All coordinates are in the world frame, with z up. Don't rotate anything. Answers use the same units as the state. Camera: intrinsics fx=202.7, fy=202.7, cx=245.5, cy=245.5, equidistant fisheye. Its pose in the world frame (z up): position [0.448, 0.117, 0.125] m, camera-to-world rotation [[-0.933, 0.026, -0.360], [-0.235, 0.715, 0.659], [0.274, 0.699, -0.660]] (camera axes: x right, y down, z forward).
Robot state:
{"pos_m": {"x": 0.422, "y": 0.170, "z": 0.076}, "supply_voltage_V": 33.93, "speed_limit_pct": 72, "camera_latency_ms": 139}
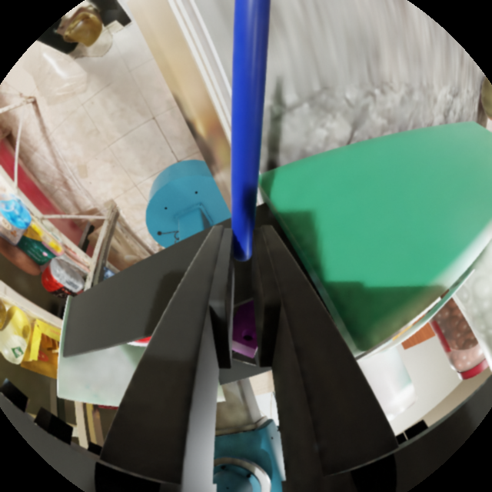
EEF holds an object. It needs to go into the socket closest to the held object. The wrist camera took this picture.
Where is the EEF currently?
{"x": 0.422, "y": 0.170, "z": 0.076}
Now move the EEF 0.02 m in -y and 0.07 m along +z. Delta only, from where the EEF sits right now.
{"x": 0.000, "y": -0.020, "z": 0.070}
